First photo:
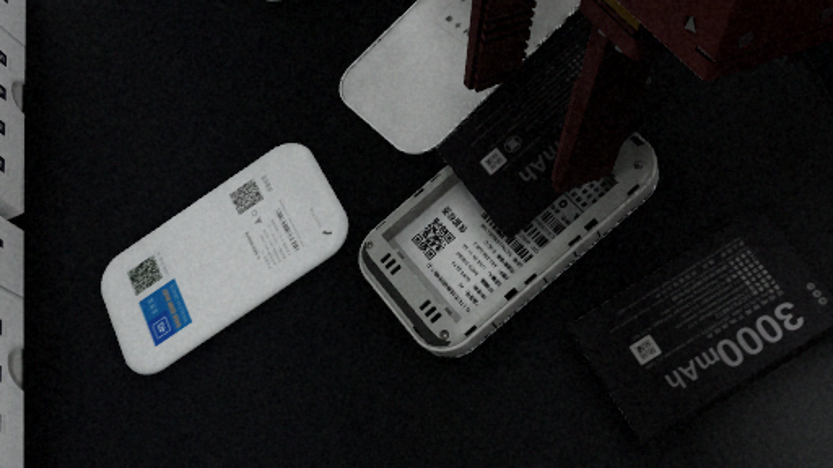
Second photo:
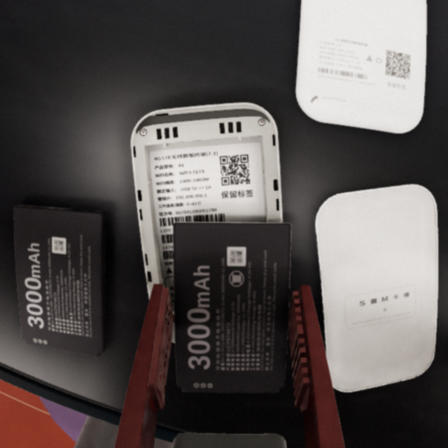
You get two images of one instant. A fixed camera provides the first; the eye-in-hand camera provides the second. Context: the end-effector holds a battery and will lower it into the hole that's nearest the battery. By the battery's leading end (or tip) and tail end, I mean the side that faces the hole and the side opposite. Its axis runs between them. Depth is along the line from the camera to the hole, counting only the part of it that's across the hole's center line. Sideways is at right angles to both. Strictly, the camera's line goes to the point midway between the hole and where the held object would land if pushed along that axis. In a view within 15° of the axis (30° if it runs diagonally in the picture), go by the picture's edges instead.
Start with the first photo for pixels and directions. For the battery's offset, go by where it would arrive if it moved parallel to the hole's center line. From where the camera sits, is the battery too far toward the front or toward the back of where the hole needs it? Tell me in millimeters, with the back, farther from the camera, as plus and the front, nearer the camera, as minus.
+14.6 mm

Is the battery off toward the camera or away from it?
away

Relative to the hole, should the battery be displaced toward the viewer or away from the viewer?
Toward the viewer

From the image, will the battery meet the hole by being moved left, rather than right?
Yes

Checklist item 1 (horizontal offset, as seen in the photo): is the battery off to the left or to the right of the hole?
Right

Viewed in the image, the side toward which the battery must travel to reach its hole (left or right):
Left

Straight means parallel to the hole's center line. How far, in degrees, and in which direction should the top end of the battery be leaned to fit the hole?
7° to the right

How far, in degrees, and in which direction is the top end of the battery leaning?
7° to the left

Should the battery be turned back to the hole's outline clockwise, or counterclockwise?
counterclockwise

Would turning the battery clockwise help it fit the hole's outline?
No.

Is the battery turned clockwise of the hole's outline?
Yes.
